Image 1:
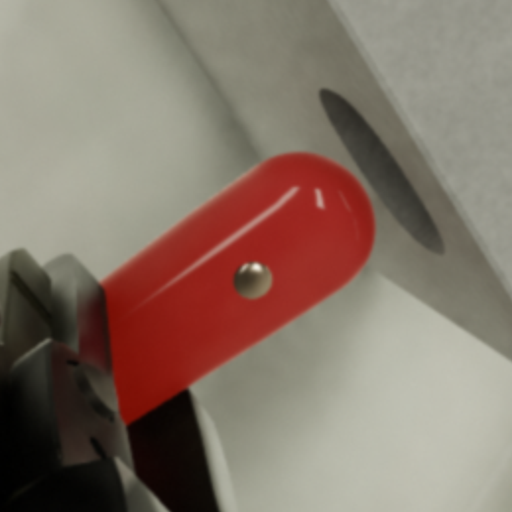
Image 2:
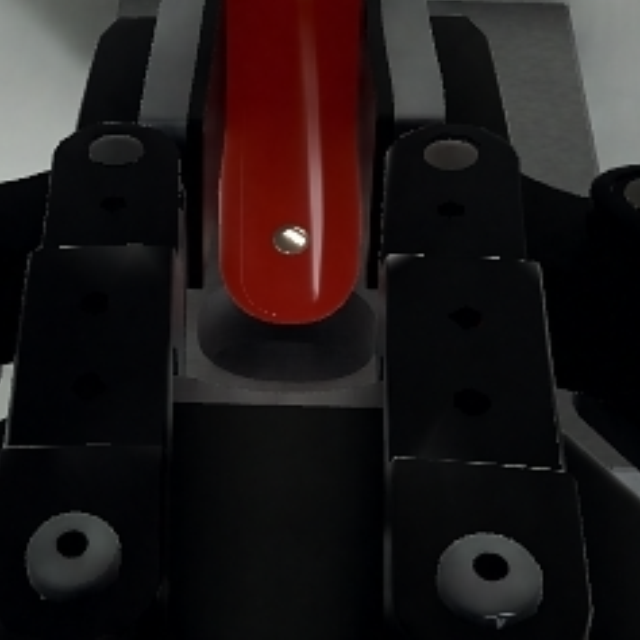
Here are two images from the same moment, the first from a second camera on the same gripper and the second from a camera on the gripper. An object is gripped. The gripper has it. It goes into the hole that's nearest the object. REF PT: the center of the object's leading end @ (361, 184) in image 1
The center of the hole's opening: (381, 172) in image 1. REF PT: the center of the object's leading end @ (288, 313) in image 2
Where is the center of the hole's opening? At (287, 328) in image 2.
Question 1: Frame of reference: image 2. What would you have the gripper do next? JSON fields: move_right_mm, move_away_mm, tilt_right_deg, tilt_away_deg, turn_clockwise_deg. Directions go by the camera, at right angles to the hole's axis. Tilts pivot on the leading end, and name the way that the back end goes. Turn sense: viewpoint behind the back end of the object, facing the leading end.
{"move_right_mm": 0.0, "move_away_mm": -0.5, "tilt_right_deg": 2, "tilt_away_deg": -10, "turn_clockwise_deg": 0}
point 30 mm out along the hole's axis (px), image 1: (176, 323)
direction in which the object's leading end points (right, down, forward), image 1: [0.80, -0.56, -0.24]
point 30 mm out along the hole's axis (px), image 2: (296, 166)
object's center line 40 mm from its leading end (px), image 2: (292, 53)
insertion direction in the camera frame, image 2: [0.02, 0.76, 0.64]
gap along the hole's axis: 2.6 mm
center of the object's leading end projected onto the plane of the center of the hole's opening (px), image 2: (287, 325)
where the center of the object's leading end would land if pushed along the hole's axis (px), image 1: (379, 171)

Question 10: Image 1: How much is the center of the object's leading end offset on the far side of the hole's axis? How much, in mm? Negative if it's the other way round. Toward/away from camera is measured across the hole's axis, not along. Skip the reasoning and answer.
+0.4

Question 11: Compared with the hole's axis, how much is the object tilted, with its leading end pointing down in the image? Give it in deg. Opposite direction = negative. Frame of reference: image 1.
+2.1

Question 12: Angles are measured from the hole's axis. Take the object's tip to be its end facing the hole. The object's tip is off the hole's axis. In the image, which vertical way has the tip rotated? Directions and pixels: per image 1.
Down
